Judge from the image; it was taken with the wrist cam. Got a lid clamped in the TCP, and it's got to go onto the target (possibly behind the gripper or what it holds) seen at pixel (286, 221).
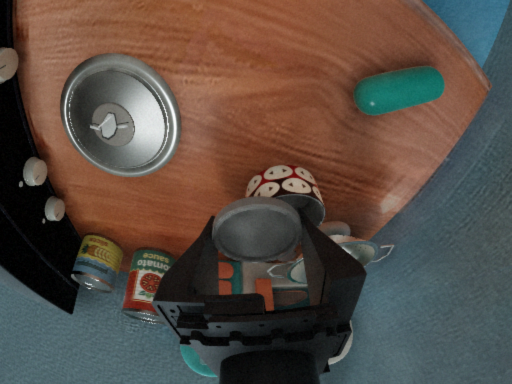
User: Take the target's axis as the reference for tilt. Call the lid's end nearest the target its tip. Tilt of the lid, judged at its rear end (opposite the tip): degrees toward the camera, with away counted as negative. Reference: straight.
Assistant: 7.5°

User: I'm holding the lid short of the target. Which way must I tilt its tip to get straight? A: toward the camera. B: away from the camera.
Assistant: A

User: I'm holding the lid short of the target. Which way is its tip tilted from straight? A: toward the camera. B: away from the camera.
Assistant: B

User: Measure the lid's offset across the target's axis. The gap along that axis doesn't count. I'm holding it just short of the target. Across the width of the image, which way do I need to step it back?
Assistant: To the right.

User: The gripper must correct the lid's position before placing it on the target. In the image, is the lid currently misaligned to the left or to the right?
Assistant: To the left

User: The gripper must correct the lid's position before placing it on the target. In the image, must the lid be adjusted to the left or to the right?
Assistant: To the right
